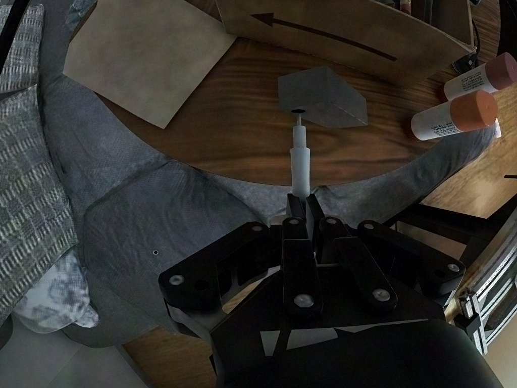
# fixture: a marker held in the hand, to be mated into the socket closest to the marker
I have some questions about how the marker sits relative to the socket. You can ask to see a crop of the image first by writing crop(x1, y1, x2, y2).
crop(250, 80, 350, 180)
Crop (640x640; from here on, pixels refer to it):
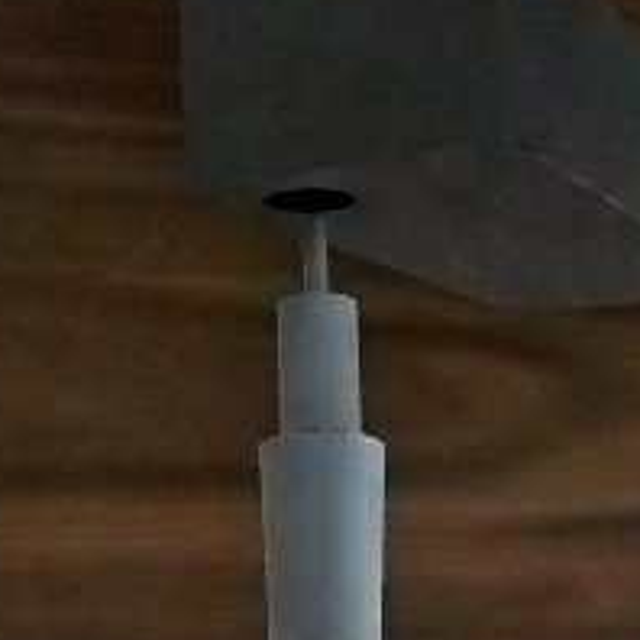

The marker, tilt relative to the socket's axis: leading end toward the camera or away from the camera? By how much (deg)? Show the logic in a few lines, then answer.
If it were straight, the marker would be seen about 76° from end-on
It's seen about 70° from end-on
Its back end leans 76 - 70 = 6° toward the camera, so its leading end points away from the camera
Final answer: 6 degrees away
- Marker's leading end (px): (313, 214)
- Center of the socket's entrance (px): (309, 200)
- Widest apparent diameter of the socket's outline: 94 px
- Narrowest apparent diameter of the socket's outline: 24 px
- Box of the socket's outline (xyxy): [262, 188, 356, 212]
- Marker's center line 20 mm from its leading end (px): (319, 395)
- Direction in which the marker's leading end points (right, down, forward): [0.00, -1.00, 0.05]
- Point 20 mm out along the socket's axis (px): (315, 387)
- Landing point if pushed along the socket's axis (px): (313, 205)
